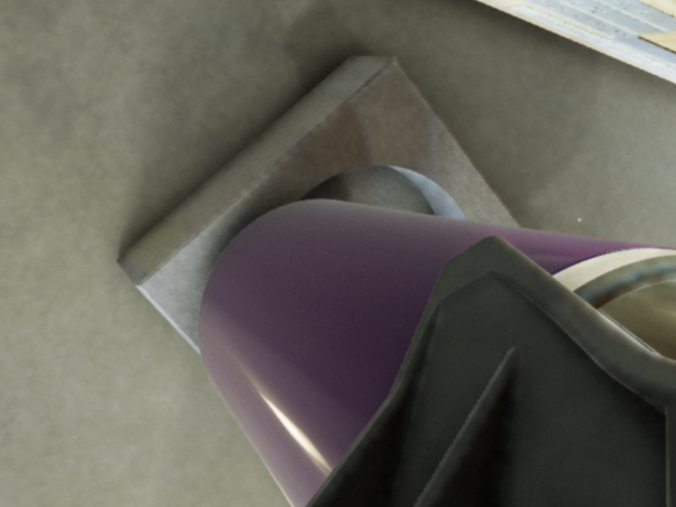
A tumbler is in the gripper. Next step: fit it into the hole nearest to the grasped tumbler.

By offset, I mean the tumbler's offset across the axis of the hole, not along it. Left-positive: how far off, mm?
21.5 mm
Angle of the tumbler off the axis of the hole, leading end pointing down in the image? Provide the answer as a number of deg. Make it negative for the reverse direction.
1.2
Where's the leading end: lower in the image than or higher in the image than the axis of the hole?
lower
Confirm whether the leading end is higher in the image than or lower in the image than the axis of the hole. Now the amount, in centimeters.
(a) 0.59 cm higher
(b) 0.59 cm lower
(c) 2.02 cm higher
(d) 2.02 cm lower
b
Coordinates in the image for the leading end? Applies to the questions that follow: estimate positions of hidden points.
(312, 314)
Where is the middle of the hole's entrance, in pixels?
(374, 282)
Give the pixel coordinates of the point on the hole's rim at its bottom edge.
(374, 398)
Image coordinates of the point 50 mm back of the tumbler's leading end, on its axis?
(382, 358)
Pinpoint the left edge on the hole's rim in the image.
(259, 295)
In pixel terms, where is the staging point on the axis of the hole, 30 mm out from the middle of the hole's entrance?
(415, 305)
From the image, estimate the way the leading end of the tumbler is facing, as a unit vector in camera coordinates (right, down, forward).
[-0.45, -0.02, 0.89]
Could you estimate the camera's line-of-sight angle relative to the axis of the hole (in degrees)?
25.6°
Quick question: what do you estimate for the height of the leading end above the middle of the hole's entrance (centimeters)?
0.57 cm
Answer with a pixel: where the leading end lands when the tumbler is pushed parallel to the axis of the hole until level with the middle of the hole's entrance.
(306, 310)
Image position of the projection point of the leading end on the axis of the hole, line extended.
(381, 286)
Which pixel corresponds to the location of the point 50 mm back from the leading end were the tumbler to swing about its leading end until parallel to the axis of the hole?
(379, 363)
